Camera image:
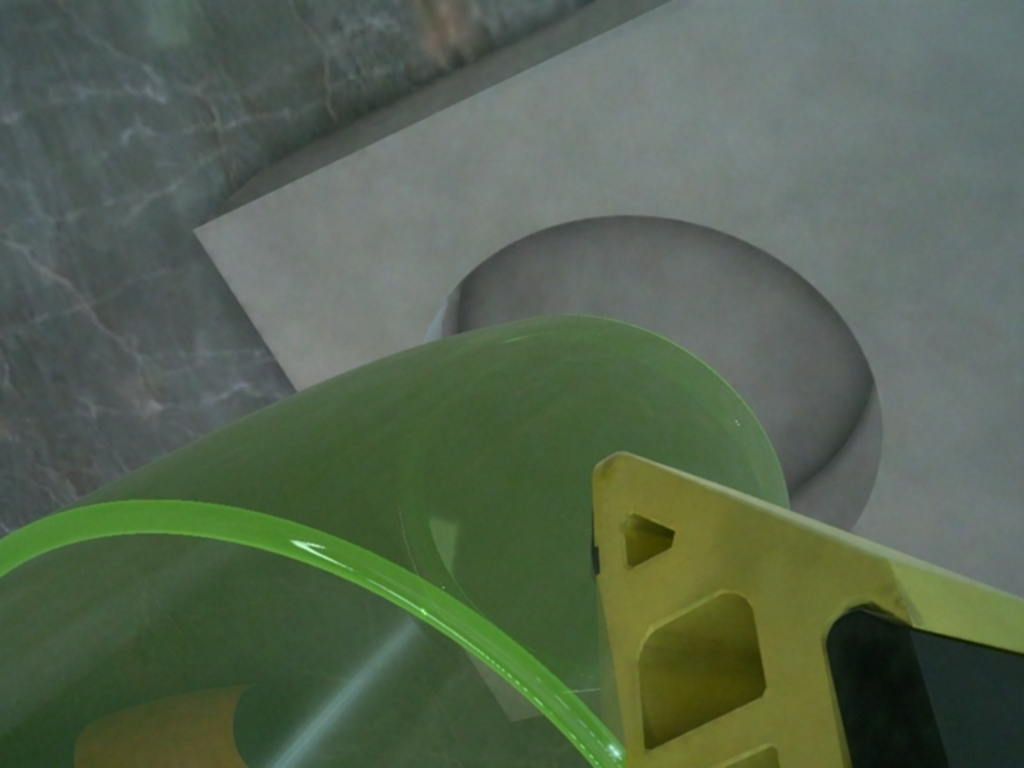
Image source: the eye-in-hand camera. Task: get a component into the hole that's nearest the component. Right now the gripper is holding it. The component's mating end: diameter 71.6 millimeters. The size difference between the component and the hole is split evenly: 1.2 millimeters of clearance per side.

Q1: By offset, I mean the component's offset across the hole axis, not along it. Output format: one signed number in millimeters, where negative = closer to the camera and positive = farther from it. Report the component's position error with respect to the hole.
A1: 6.2

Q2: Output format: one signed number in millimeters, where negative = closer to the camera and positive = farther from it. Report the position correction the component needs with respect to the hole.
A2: -6.2

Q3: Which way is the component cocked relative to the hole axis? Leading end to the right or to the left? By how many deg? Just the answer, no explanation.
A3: 10 deg right

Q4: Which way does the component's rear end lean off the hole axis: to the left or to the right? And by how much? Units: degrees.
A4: 10 deg left

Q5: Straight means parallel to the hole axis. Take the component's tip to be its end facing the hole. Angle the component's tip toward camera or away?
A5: toward

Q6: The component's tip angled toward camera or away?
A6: away
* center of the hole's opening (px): [637, 434]
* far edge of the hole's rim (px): [589, 604]
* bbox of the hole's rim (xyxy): [413, 216, 881, 615]
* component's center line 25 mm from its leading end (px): [530, 583]
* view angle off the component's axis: 31 deg
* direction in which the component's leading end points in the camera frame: [0.36, -0.33, 0.87]
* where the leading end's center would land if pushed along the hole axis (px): [602, 457]
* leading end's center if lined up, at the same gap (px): [625, 481]
